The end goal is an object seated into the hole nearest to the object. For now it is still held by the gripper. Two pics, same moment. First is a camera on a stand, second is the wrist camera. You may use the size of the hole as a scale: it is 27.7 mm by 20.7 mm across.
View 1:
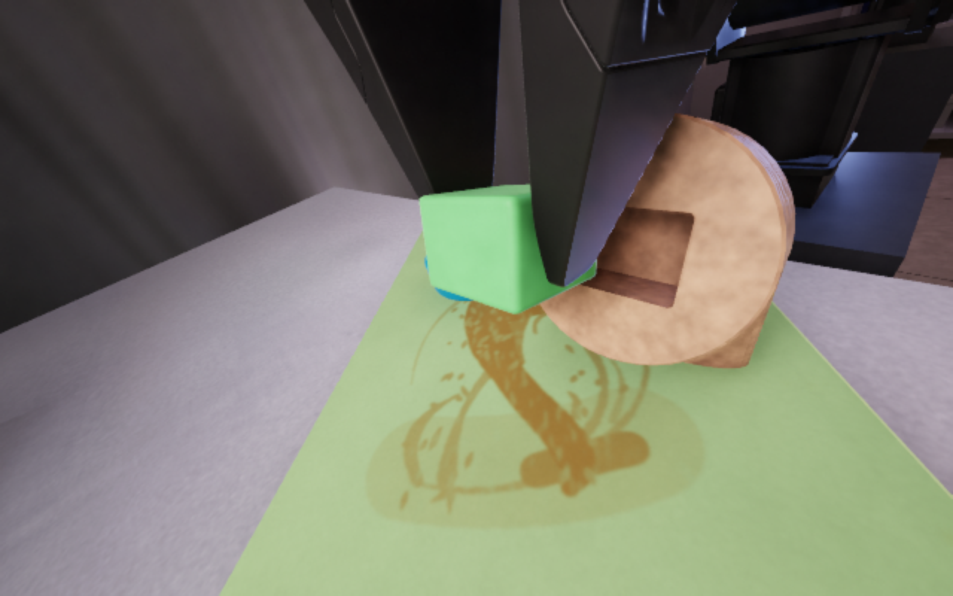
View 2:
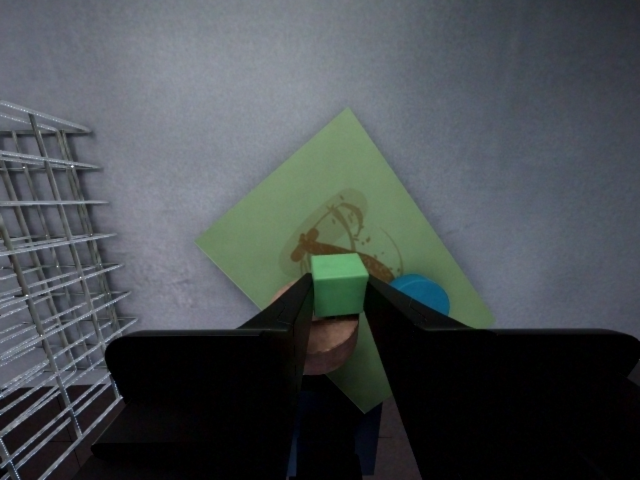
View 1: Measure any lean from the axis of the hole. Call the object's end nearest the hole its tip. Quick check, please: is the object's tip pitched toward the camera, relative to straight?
Yes
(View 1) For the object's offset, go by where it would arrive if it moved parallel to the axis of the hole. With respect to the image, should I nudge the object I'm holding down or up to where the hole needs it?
down
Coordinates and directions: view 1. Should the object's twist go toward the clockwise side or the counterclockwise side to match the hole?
clockwise
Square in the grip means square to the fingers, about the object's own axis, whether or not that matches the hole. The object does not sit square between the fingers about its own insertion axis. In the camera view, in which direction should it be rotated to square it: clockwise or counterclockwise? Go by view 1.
Clockwise
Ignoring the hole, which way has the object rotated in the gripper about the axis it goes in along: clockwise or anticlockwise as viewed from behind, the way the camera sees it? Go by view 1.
anticlockwise
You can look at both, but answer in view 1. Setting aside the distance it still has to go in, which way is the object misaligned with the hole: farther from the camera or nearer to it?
Farther
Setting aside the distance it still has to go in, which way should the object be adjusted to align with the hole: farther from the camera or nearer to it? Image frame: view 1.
Nearer
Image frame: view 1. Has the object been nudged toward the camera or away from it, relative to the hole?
Away from it
